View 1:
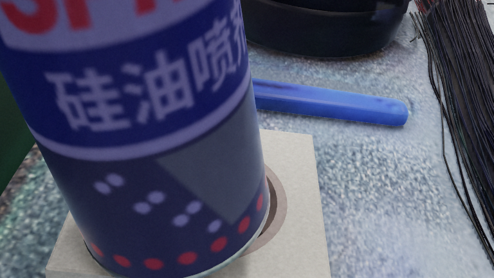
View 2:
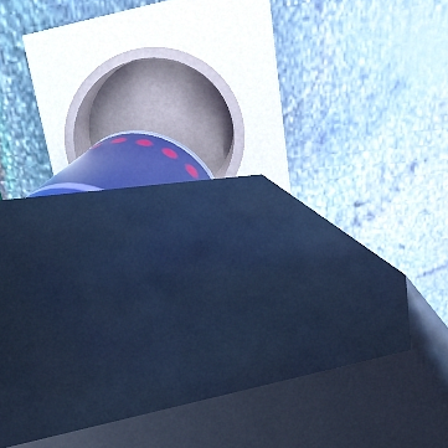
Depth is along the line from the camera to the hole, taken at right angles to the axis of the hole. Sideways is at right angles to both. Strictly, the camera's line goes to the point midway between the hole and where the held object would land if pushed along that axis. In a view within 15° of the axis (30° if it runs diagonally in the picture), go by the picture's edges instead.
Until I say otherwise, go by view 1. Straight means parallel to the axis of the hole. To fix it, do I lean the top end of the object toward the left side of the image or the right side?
Right side

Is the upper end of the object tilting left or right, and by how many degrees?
Left, 15 degrees

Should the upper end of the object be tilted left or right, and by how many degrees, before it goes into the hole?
Right, 15 degrees

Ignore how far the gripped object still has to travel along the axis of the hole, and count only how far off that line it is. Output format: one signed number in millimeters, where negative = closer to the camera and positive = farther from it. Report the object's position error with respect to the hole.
-24.6

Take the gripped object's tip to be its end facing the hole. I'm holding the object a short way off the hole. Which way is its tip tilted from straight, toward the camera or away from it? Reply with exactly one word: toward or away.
away

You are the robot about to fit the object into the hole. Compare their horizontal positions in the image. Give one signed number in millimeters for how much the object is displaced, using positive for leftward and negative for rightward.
+6.3 mm
